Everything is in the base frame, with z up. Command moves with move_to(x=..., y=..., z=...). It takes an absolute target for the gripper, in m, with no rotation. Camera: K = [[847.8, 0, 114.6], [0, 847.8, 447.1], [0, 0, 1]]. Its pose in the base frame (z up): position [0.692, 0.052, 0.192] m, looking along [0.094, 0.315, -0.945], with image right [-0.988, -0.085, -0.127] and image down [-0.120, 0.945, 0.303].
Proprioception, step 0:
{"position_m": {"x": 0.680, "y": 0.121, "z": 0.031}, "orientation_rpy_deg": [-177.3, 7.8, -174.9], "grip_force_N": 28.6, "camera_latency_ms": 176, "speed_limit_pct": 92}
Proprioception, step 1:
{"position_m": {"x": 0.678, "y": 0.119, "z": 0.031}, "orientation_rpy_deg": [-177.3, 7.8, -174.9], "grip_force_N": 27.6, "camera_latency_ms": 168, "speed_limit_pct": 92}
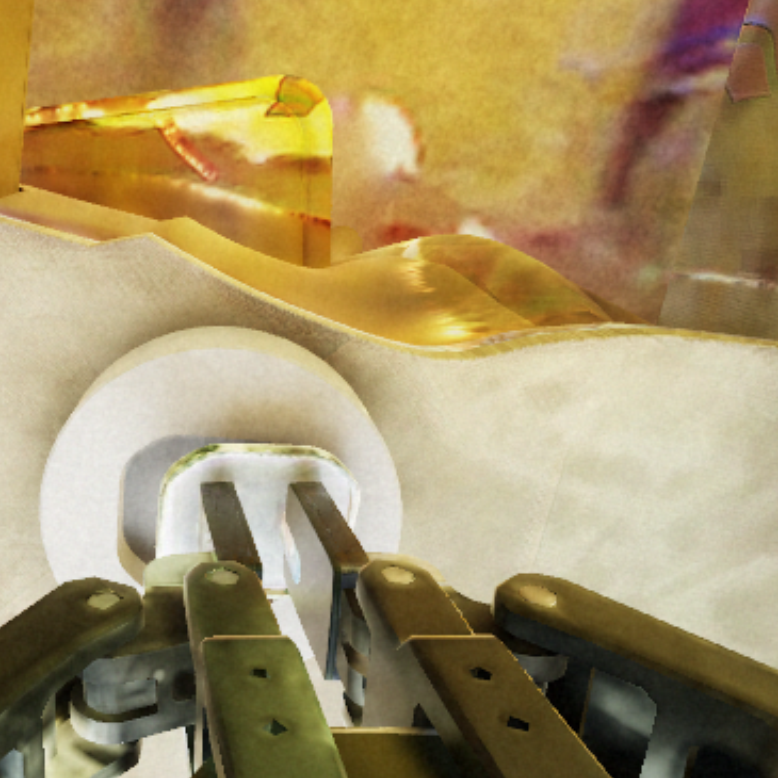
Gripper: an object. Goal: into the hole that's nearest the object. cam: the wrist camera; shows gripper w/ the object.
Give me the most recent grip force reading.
27.6 N
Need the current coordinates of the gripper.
{"x": 0.678, "y": 0.119, "z": 0.031}
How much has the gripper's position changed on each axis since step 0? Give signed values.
{"x": -0.002, "y": -0.002, "z": 0.000}
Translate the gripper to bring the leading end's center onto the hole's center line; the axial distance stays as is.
move_to(x=0.685, y=0.123, z=0.031)
